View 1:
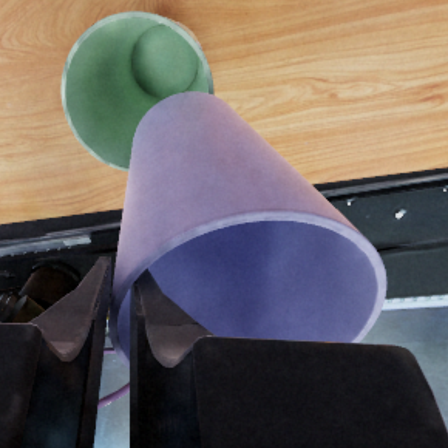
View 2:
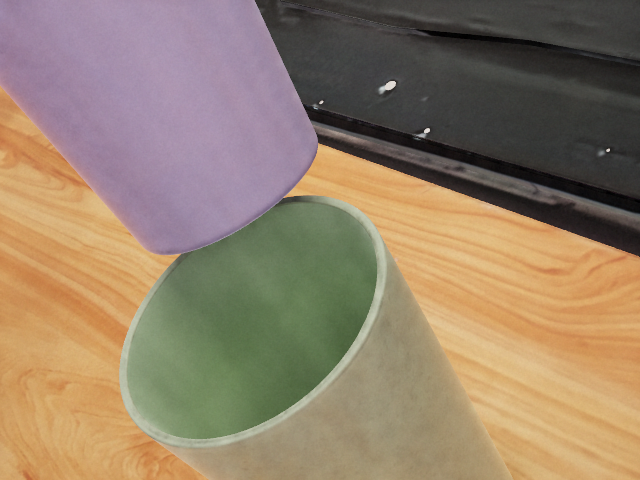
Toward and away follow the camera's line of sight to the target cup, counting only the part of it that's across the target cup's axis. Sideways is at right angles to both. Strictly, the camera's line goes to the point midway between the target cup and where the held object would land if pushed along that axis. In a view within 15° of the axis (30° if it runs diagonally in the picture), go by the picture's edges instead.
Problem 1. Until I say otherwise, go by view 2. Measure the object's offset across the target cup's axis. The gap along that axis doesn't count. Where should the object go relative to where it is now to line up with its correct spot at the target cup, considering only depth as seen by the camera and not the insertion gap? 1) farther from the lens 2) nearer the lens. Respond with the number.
2
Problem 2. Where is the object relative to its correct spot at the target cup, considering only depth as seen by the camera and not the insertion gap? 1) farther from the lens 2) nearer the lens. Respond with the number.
1
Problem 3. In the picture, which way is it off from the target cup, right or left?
right
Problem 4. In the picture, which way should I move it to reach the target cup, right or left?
left
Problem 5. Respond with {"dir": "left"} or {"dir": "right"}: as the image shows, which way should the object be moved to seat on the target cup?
{"dir": "left"}
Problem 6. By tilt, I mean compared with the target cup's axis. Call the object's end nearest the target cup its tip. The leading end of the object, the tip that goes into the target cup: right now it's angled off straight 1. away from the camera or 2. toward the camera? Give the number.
2
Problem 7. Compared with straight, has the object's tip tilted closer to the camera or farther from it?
Closer to the camera.
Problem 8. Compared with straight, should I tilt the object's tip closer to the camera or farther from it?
Farther from the camera.
